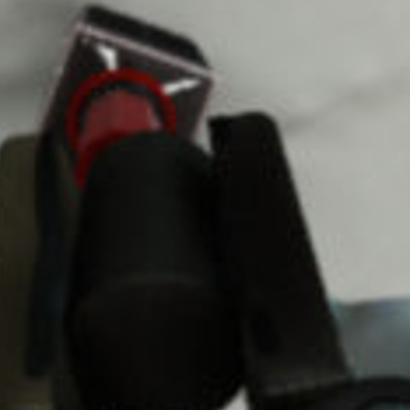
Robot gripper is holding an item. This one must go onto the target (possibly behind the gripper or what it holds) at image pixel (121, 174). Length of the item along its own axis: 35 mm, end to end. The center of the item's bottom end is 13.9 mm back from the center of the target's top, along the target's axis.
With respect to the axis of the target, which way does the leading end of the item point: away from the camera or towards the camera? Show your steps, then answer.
Leading end at (153, 194)
30 mm back along its center line: (154, 330)
If it were straight, that would be at (169, 292)
The difference has a component of 37.2 px away from the camera
At about 10.0 px/mm, that's 37.2 / 10.0 = 3.7 mm
Its tail end leans asin(3.7 / 30) = 7° that way, so its leading end points towards the camera
So: towards
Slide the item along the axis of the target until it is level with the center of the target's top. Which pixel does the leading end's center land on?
(148, 164)
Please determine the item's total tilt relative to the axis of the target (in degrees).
8
